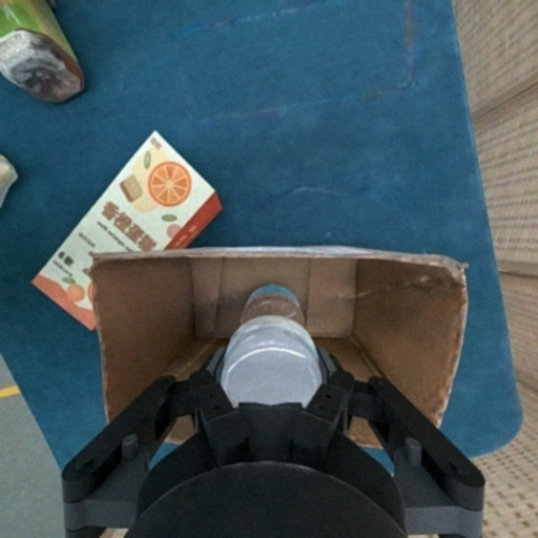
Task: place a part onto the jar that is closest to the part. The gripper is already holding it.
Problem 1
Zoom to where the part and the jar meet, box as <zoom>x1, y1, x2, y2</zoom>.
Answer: <zoom>190, 260, 340, 410</zoom>
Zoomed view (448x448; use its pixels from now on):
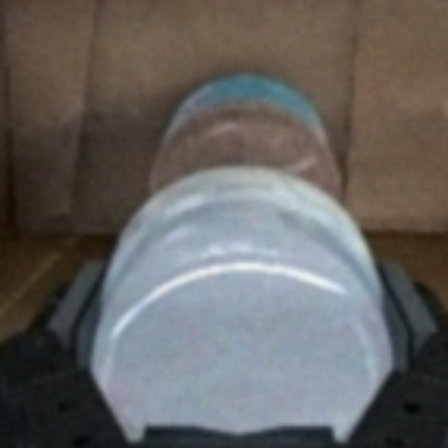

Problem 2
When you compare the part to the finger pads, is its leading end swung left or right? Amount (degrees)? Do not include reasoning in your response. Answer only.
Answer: Left, 1°
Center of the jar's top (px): (244, 213)
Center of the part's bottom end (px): (242, 290)
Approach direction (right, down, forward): [0.02, -0.14, 0.99]
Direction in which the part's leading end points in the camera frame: [0.01, -0.16, 0.99]
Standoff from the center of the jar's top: 43 mm
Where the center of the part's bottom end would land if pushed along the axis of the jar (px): (243, 220)
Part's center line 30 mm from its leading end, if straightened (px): (240, 365)
